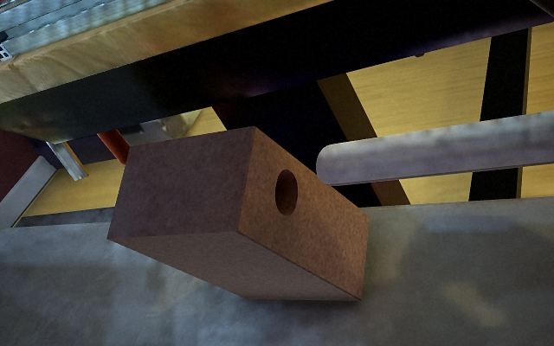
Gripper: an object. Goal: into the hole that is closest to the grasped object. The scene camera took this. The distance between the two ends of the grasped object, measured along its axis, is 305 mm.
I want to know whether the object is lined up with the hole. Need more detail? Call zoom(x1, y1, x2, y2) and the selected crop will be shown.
zoom(210, 60, 410, 260)
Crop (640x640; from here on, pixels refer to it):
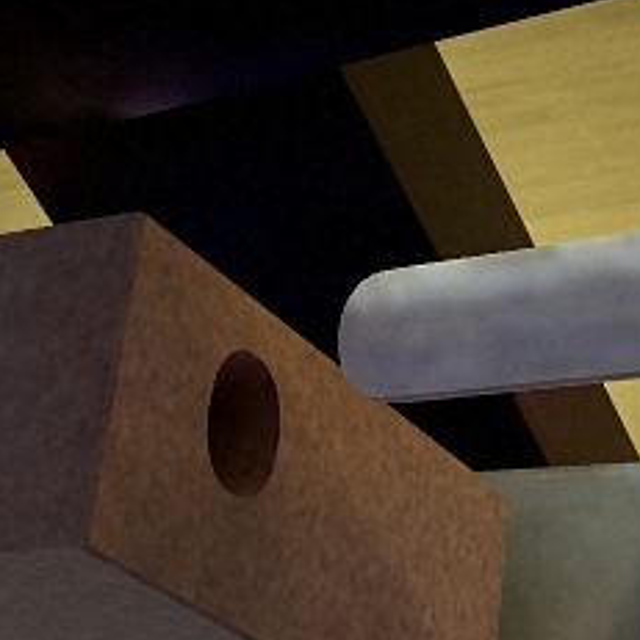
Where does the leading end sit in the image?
[353, 341]
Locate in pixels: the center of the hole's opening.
[244, 424]
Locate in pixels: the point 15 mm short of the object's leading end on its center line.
[508, 321]
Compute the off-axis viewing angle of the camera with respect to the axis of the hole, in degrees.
57.3
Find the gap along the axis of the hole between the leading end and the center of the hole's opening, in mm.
11
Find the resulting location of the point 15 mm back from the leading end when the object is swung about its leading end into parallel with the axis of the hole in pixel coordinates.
[517, 322]
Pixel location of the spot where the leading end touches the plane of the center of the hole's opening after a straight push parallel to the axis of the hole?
[242, 353]
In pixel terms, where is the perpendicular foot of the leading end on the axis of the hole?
[356, 414]
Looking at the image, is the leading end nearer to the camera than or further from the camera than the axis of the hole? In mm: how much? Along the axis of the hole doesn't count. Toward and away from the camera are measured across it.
1 mm further
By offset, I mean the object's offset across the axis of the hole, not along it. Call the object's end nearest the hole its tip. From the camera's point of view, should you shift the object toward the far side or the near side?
The near side
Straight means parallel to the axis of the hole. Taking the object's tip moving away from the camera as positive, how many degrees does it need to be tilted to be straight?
-5.8°
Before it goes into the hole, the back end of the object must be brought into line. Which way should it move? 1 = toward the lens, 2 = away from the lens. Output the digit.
2
